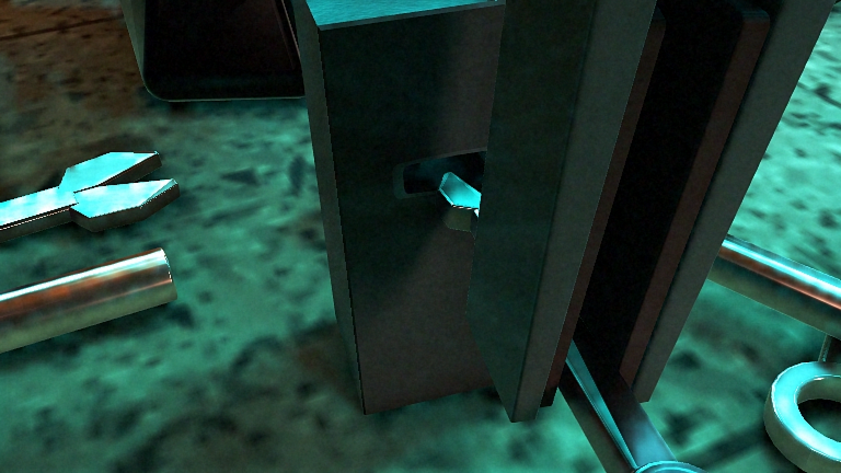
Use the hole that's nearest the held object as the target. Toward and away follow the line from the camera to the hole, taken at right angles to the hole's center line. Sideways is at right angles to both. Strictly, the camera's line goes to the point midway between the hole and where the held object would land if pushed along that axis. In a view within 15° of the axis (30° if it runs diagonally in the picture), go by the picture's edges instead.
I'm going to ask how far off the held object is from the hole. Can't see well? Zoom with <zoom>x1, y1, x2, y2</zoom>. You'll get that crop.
<zoom>360, 90, 550, 280</zoom>
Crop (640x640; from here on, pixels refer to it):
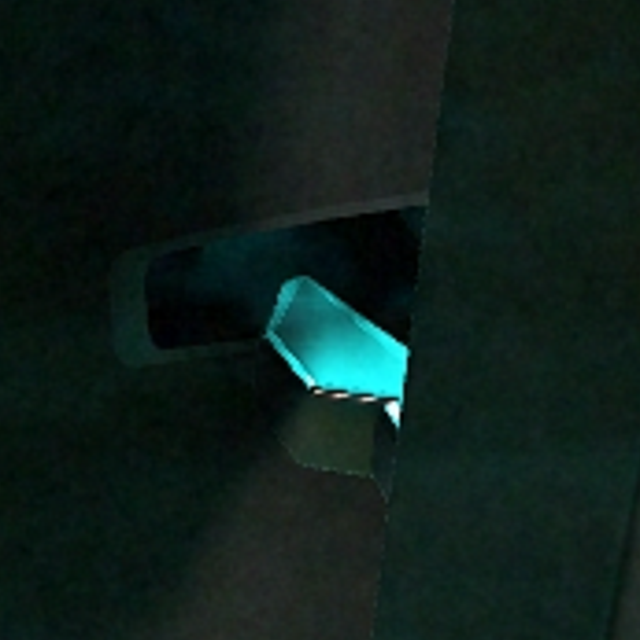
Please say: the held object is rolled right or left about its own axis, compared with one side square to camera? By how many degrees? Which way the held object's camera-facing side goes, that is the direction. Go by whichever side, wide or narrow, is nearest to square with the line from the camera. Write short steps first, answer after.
Across its leading end, its midline runs from [260, 313] to [463, 297]
Square to the camera, that would run from [271, 361] to [455, 249]
So it's rolled about 33° right
=> 33 degrees right
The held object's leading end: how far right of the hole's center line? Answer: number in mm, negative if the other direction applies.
2.3
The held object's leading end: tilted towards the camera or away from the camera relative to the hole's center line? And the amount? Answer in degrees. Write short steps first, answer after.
If it were straight, the held object would be seen about 37° from end-on
It's seen about 36° from end-on
Its tail end leans 37 - 36 = 1° towards the camera, so its leading end points away from the camera
=> 1 degree away
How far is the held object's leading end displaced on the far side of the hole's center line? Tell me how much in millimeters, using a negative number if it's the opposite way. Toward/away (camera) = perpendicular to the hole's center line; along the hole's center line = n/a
3.3
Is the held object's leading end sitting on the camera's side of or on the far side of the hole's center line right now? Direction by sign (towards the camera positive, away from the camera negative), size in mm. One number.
-3.3
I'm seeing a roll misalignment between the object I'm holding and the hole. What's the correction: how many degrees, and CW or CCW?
7° CCW
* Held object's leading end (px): [363, 305]
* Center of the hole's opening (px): [295, 278]
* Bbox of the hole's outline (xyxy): [144, 205, 441, 349]
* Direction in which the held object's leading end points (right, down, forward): [-0.26, -0.56, 0.78]
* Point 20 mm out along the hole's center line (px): [421, 495]
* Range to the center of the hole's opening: 14.4 cm
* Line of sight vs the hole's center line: 36 degrees
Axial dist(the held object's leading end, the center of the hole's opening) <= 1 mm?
Yes
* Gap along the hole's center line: 0.6 mm
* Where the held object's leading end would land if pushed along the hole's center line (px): [359, 299]
